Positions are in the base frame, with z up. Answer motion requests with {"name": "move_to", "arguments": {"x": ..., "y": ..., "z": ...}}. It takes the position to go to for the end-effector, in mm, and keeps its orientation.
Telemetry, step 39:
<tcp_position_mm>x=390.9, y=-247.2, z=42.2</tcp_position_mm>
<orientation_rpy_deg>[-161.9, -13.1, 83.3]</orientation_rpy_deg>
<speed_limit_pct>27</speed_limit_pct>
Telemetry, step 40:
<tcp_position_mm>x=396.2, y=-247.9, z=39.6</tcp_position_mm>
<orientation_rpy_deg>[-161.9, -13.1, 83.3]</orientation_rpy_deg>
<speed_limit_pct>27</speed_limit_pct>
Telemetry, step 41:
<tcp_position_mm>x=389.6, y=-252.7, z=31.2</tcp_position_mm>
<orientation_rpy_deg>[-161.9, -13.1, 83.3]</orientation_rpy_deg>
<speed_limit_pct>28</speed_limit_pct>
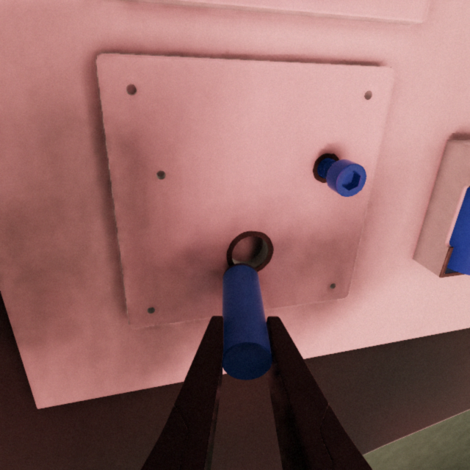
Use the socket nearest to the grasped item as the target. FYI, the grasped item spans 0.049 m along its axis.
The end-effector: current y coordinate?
-252.7
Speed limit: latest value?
28%
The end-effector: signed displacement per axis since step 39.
x=-1.3, y=-5.5, z=-11.0
